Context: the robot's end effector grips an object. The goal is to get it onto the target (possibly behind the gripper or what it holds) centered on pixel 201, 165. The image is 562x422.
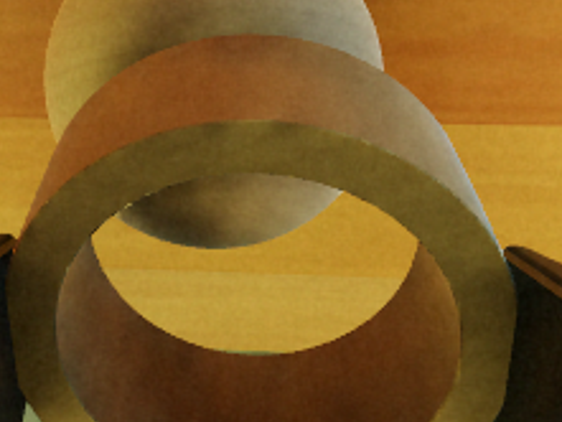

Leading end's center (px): [251, 227]
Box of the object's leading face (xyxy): [43, 33, 468, 386]
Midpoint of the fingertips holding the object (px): [240, 274]
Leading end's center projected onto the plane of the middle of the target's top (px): [251, 205]
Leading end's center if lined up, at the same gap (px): [199, 185]

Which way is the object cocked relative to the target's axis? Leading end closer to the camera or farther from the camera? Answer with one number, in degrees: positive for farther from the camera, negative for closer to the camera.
0

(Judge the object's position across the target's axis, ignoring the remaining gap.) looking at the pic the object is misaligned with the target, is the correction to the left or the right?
to the left

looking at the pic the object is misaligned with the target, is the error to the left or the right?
to the right

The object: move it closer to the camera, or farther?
Closer

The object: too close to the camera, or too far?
Too far
